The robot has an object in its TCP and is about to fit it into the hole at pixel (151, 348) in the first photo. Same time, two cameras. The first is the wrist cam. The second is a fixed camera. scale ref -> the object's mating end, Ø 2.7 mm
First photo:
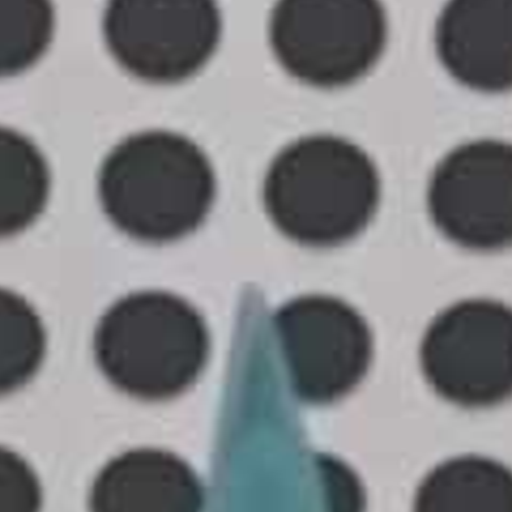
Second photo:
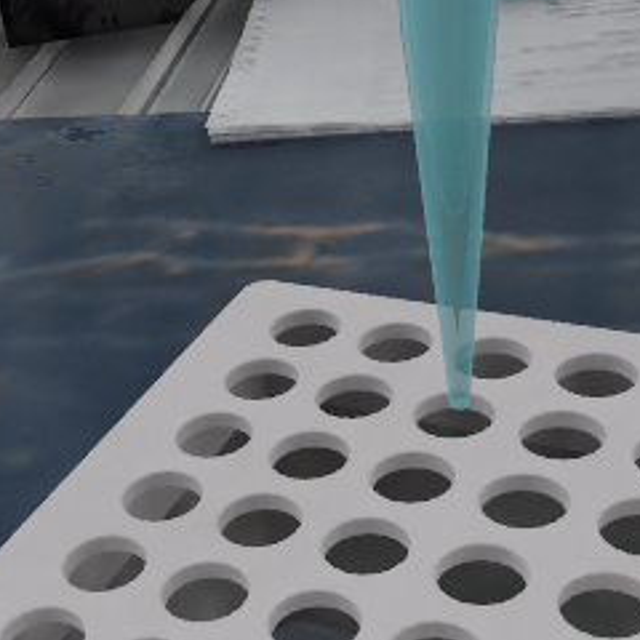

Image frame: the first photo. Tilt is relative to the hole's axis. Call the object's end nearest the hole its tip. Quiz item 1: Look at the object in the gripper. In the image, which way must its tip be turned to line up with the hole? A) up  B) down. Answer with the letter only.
B
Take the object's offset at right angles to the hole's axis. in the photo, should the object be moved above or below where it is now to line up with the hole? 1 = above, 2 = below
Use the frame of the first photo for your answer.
2
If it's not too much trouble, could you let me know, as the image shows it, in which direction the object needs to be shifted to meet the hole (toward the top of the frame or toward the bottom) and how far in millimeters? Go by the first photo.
Toward the bottom of the frame, 6.5 mm
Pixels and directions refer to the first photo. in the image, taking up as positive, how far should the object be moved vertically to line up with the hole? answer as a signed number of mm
-6.5 mm
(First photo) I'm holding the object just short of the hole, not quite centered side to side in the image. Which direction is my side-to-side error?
Rightward.
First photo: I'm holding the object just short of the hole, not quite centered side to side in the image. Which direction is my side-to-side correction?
Leftward.
